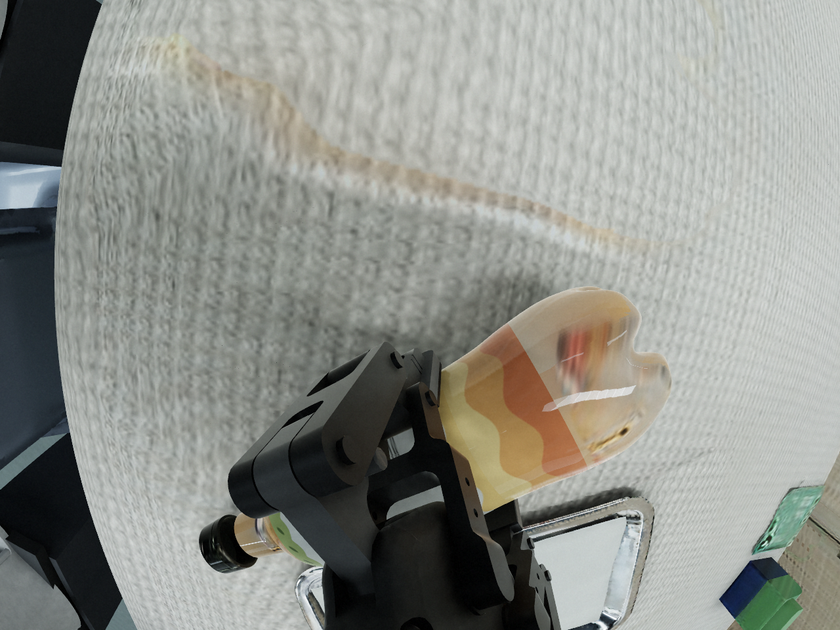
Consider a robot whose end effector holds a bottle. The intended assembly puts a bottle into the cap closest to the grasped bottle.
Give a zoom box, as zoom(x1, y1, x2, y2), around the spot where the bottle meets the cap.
zoom(170, 460, 310, 600)
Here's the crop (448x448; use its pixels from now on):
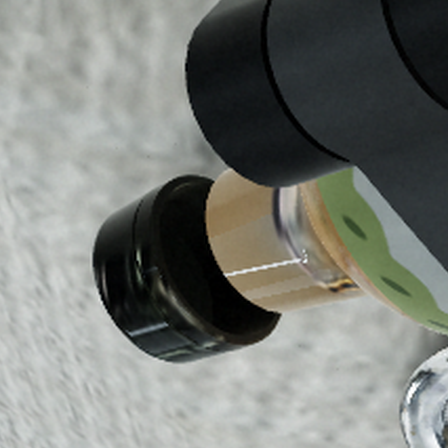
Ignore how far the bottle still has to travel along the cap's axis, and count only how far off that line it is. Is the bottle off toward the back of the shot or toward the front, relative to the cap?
Toward the front
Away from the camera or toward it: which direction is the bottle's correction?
Away from the camera.
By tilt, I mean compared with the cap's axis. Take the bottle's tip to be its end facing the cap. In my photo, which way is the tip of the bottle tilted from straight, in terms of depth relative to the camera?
Away from the camera
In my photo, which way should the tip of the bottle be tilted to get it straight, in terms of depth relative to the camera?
Toward the camera
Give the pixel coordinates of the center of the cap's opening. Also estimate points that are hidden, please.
(221, 258)
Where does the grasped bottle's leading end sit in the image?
(265, 238)
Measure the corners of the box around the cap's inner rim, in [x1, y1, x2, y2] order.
[159, 182, 279, 335]
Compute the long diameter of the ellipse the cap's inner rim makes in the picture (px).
167
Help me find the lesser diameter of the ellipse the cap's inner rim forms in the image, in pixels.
101
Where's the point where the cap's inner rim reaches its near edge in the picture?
(171, 279)
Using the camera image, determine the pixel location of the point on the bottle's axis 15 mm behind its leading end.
(327, 215)
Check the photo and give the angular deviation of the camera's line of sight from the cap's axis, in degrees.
50
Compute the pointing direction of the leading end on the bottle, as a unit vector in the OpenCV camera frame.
[-0.85, 0.51, 0.15]
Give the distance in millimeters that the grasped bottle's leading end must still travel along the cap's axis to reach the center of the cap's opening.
12.6 mm
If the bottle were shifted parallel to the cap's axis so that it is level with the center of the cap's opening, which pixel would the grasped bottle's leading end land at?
(214, 260)
